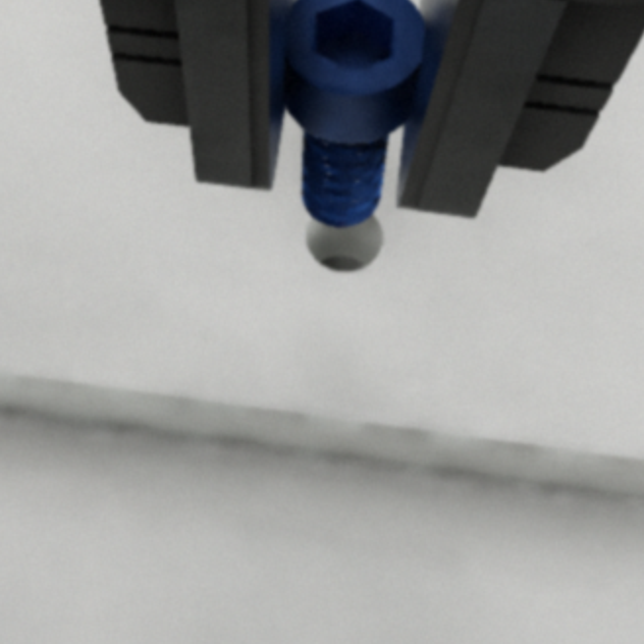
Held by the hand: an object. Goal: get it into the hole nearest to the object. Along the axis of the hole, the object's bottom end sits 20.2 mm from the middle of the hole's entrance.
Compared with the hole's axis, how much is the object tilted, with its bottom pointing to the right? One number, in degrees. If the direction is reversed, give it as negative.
-1
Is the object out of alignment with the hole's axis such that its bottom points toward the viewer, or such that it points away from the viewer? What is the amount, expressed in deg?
1 degree toward
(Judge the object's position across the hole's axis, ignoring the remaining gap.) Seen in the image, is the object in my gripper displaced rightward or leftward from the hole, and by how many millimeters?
Leftward, 1 mm
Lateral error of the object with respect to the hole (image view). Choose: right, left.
Left
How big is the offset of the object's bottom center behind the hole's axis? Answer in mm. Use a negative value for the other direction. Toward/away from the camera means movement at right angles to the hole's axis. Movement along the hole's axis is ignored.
-6
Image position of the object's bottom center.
[340, 195]
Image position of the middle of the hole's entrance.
[344, 236]
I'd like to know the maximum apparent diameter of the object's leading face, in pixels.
80
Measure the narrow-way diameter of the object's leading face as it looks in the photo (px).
68
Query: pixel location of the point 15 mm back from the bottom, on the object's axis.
[347, 117]
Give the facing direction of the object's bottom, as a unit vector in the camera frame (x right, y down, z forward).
[0.09, 0.50, 0.86]
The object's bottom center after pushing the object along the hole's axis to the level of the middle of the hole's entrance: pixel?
[336, 279]
